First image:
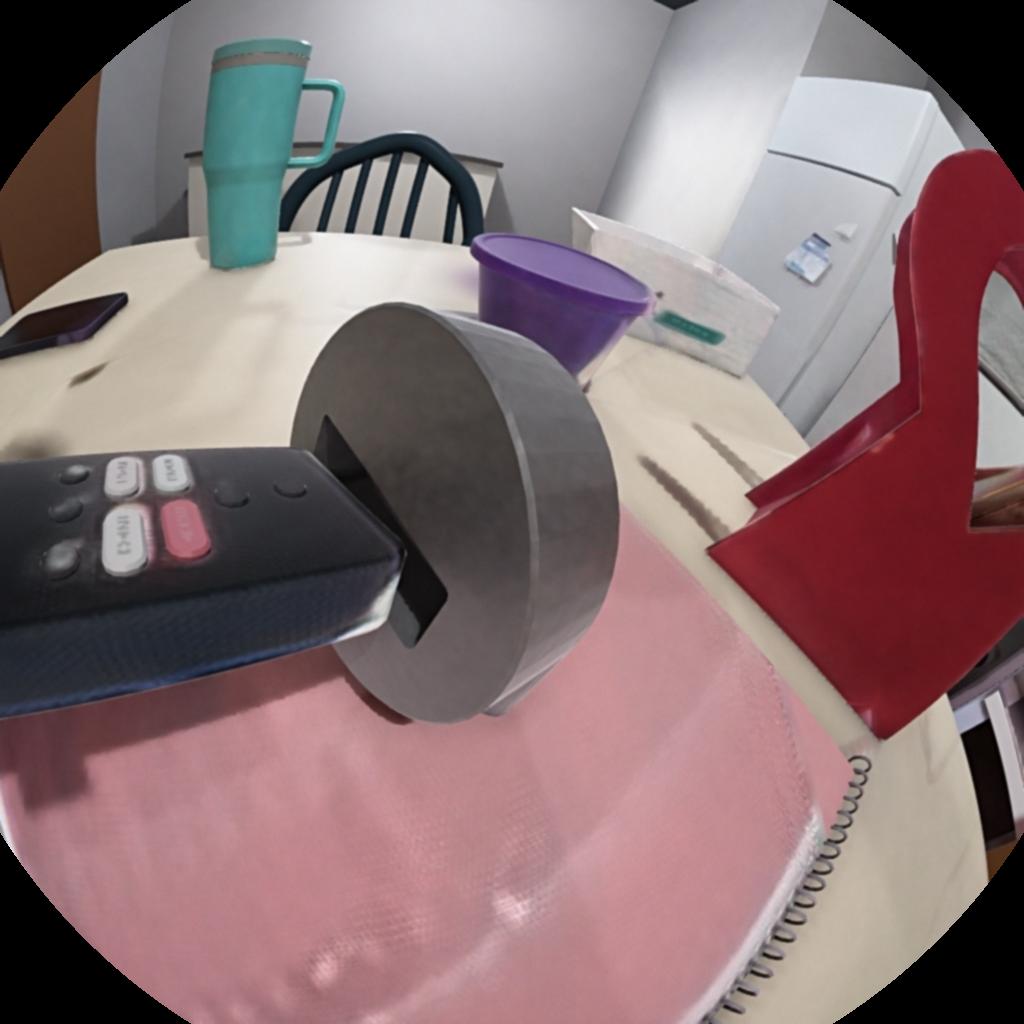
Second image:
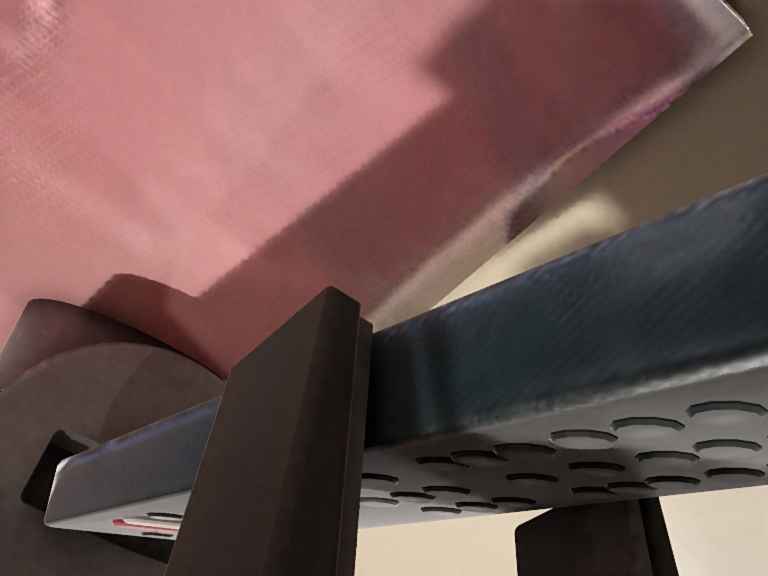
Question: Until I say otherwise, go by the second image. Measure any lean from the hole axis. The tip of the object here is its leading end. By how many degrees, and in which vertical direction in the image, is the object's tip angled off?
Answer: 2° up
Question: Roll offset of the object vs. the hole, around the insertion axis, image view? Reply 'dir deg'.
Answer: ccw 16
